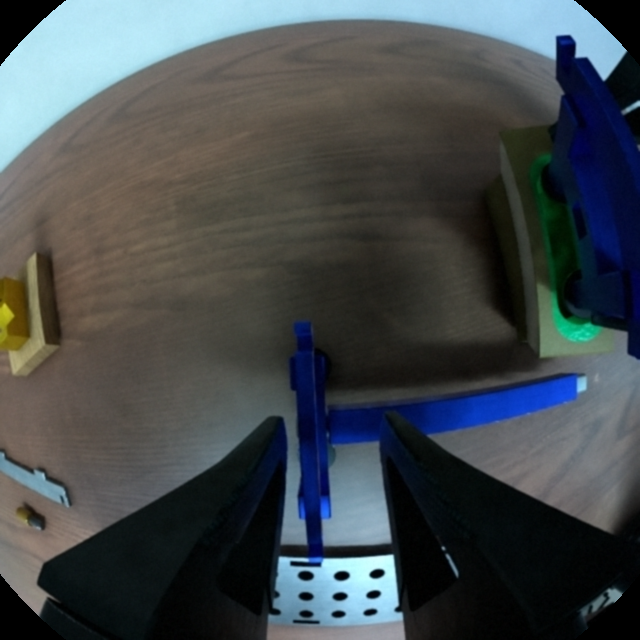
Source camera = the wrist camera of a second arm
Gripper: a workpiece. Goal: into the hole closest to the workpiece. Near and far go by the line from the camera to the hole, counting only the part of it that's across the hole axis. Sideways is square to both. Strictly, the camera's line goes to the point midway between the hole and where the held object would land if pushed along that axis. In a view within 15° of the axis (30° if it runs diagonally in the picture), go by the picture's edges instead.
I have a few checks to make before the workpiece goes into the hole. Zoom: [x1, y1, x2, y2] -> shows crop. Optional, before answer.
[300, 170, 640, 510]
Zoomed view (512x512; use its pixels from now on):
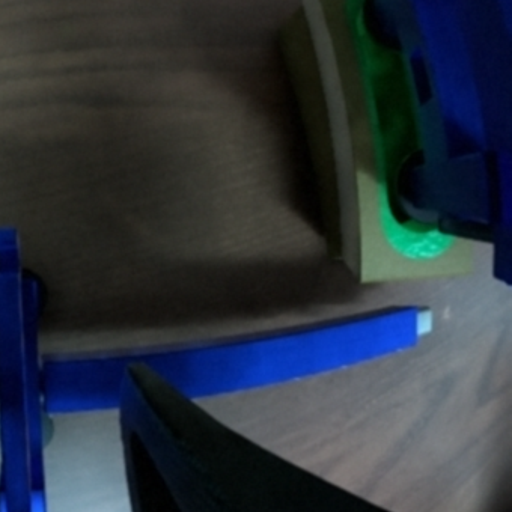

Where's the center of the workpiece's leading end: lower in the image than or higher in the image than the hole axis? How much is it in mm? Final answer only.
2 mm higher

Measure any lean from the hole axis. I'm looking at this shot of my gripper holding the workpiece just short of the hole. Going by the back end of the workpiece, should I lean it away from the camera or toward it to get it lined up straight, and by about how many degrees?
Away from the camera, 2°

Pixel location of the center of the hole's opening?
(410, 109)

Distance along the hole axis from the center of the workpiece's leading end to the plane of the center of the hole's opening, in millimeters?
4 mm

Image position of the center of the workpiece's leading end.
(413, 101)

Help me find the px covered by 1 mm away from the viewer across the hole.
2.7

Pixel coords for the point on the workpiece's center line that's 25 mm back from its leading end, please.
(432, 82)

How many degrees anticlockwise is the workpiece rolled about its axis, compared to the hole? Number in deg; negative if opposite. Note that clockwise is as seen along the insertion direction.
1

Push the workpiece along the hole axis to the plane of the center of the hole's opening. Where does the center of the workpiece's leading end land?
(410, 103)

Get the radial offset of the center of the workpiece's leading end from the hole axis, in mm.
2
